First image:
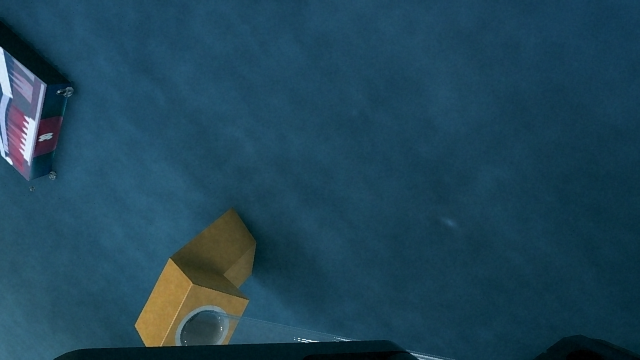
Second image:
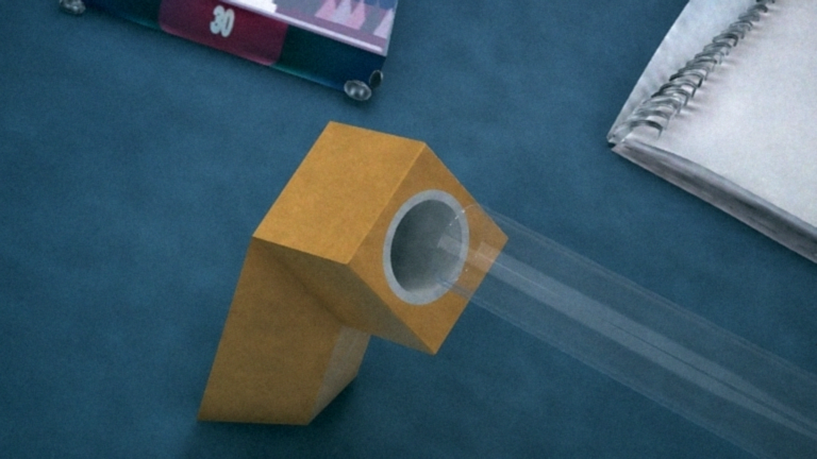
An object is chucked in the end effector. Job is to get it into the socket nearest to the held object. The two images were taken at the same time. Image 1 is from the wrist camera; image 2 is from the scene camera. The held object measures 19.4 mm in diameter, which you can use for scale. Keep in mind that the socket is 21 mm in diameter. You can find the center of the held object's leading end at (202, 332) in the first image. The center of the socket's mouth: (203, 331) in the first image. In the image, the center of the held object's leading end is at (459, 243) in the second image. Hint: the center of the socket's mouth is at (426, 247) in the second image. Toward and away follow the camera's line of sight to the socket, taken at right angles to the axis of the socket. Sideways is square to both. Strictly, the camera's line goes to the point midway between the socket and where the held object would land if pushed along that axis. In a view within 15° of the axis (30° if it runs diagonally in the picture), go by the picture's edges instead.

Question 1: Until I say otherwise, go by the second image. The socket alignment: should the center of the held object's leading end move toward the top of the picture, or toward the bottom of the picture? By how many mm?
Down, 2.7 mm
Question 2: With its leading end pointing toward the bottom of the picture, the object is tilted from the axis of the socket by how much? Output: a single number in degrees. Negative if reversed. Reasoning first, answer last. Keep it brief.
Leading end at (459, 243)
50 mm back along its center line: (653, 345)
If it were straight, that would be at (634, 291)
The difference has a component of 48.2 px toward the bottom of the picture
At about 4.99 px/mm, that's 48.2 / 4.99 = 9.7 mm
Its tail end leans asin(9.7 / 50) = 11° that way, so its leading end points toward the top of the picture
So: -11
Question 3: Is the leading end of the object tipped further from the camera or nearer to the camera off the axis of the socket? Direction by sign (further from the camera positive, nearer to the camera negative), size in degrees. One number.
-17
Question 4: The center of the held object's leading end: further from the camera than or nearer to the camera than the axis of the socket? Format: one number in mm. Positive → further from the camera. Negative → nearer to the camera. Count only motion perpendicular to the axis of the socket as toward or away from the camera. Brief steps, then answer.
The second image: leading end at (459, 243), socket at (426, 247)
The first image: leading end at (202, 332), socket at (203, 331)
Let g be the gap along the axis, d the offset away from the second image's camera, and s the offset downward in the second image
s ≈ -2.7 mm
In the second image it looks 6.4 mm out along the axis: 0.7 g + 0.71 d = 6.4
In the first image it looks 0.1 mm out along the axis: 0.61 g - 0.65 d + 0.46 s = 0.1
Solving: g = 5.8 mm, d = 3.3 mm
So: 3.3
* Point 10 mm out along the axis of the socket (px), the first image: (211, 342)
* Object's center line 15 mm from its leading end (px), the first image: (222, 337)
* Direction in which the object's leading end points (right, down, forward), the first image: [-0.74, 0.08, 0.67]
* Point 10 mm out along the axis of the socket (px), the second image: (458, 256)
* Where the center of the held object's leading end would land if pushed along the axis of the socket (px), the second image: (440, 238)
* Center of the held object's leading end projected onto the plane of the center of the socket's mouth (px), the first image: (197, 326)
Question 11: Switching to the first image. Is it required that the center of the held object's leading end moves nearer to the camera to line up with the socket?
No
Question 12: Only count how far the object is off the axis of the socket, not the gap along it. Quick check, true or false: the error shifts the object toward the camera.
True
